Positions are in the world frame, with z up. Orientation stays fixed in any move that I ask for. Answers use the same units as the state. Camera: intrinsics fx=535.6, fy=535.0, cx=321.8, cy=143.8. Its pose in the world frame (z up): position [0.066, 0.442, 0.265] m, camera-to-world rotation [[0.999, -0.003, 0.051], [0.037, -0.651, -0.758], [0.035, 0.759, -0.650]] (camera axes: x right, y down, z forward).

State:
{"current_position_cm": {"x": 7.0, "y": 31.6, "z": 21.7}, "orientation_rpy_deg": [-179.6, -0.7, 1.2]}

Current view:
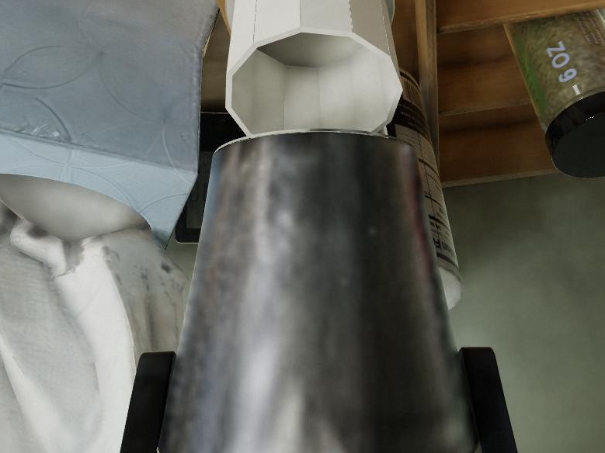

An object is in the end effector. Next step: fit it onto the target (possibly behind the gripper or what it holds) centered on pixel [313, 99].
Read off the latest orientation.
[-179.6, -0.7, 1.2]
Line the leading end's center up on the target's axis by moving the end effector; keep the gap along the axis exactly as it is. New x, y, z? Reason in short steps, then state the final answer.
Now at {"x": 7.0, "y": 31.6, "z": 21.7}
Move by {"x": 0.0, "y": 0.8, "z": 0.0}
x: 7.0 + 0.0 = 7.0
y: 31.6 + 0.8 = 32.4
z: 21.7 + 0.0 = 21.7
Final answer: {"x": 7.0, "y": 32.4, "z": 21.7}
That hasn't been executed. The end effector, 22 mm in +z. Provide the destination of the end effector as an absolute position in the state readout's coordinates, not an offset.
{"x": 7.0, "y": 31.6, "z": 23.9}
